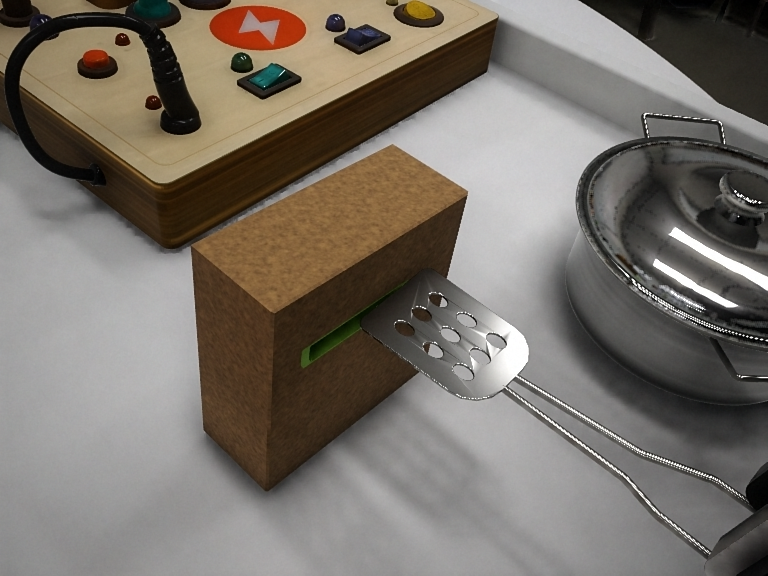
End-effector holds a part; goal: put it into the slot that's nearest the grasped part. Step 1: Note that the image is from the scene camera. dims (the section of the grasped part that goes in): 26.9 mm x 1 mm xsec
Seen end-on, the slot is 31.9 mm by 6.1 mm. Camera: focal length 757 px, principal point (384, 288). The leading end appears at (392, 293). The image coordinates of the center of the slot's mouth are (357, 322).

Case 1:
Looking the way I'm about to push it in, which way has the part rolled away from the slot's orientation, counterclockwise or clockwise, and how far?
Counterclockwise, 7°.
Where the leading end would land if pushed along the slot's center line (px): (391, 292)
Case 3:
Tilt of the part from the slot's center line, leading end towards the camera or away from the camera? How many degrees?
0°
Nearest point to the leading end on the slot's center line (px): (358, 323)
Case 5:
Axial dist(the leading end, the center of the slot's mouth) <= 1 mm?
Yes
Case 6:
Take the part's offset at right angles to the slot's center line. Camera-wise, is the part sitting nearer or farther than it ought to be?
farther
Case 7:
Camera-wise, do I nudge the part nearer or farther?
nearer
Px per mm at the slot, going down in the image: 4.1
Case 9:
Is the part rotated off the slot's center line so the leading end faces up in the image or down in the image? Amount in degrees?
Down, 1°
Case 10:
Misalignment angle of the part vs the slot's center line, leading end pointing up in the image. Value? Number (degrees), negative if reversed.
-1
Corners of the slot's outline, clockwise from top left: (309, 346), (402, 284), (399, 301), (308, 363)
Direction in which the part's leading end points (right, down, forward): [-0.73, -0.53, 0.43]
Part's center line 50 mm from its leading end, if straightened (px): (557, 416)
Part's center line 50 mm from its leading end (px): (559, 413)
